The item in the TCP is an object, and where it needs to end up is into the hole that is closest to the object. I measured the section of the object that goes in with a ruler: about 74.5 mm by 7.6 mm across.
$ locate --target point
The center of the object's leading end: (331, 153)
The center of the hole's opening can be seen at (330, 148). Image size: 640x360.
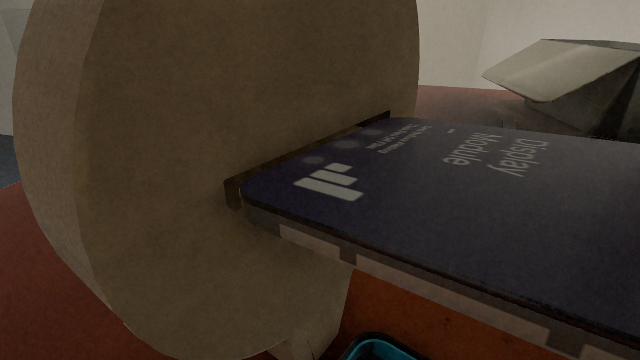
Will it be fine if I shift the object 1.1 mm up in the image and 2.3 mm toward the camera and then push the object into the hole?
Not yet. That move goes the wrong way. Swing the object's back end 3.9 degrees down in the image and 2.1 degrees away from the camera, pivoting on its leading end. Shift the object 1.1 mm up in the image and 2.3 mm away from the camera. Then guide it straight in.
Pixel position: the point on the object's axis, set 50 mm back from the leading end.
(540, 196)
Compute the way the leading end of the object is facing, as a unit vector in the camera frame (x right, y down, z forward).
[-0.80, -0.21, 0.56]
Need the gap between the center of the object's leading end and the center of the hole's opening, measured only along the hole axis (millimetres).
2.2 mm
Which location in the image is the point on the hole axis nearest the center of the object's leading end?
(336, 150)
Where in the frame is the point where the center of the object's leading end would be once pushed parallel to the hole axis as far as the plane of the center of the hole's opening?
(325, 151)
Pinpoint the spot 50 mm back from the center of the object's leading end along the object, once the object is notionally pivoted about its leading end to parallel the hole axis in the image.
(535, 212)
